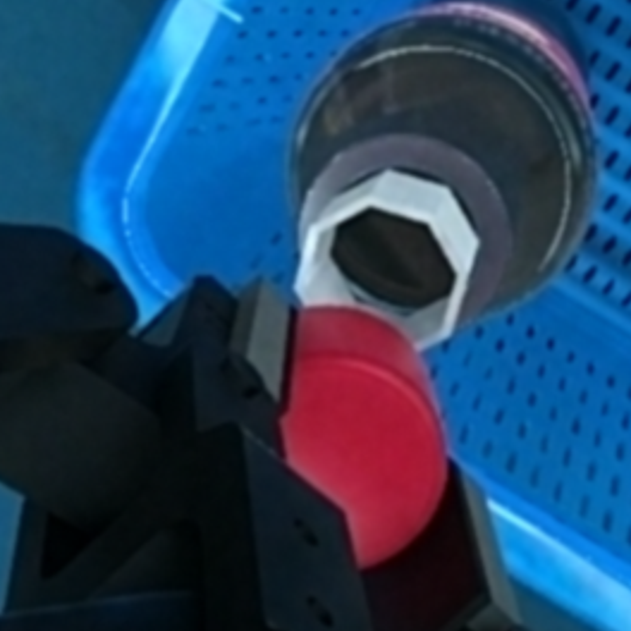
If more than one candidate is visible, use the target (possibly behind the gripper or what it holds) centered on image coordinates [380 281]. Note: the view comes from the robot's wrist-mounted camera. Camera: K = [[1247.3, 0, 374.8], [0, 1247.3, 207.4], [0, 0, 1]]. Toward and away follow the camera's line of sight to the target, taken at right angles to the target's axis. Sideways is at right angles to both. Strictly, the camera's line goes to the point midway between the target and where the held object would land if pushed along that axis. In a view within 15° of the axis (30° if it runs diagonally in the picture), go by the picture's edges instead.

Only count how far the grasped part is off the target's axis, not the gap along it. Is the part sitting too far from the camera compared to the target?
Yes

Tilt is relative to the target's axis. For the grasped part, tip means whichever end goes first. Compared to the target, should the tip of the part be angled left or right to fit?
Right.

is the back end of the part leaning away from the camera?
no
